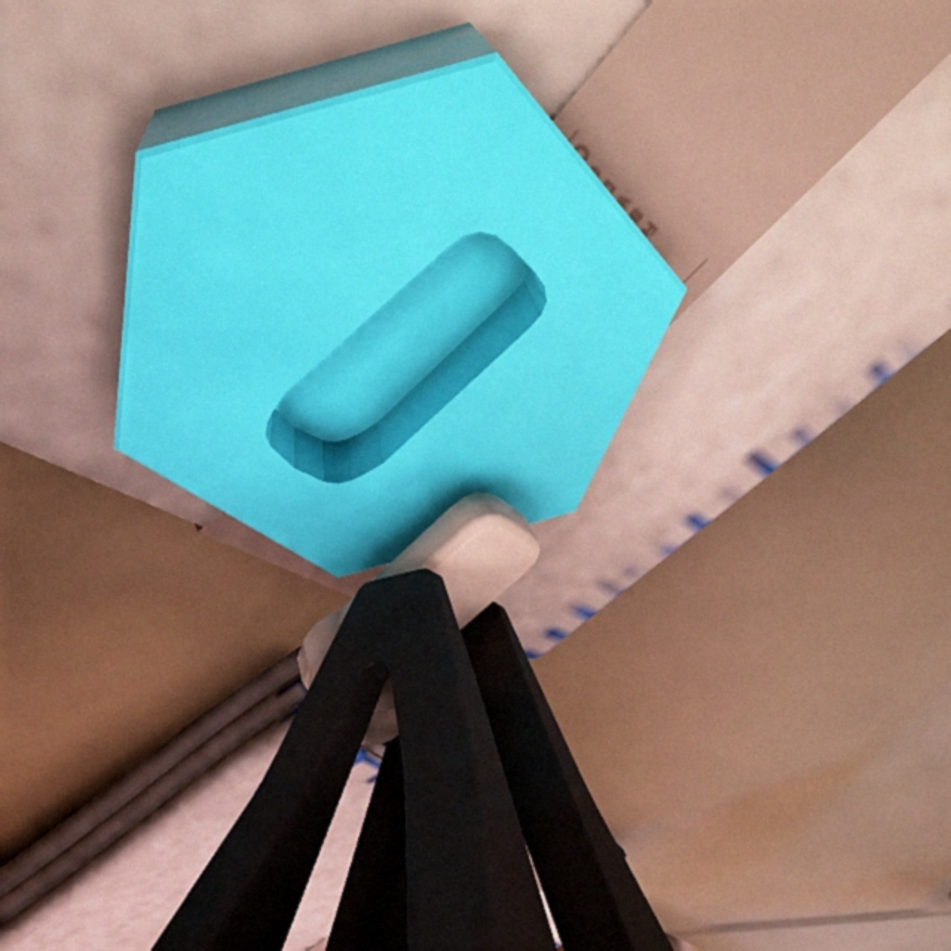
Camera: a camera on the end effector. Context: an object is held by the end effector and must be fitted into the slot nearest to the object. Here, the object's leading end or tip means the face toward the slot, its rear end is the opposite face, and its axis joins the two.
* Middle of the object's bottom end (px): (409, 588)
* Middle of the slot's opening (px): (401, 370)
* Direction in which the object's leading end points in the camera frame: [-0.31, -0.60, 0.74]
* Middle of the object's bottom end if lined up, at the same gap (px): (405, 392)
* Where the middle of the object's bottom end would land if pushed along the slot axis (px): (405, 564)

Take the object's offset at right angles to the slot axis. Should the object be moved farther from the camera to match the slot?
No

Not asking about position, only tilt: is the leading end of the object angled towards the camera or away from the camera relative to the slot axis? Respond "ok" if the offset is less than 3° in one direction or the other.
ok

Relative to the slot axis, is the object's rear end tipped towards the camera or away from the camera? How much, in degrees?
Away, 1°

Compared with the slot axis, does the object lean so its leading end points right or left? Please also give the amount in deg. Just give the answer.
Left, 8°

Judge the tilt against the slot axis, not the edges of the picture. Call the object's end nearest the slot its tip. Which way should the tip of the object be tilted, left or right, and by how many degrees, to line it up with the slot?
Right, 8 degrees
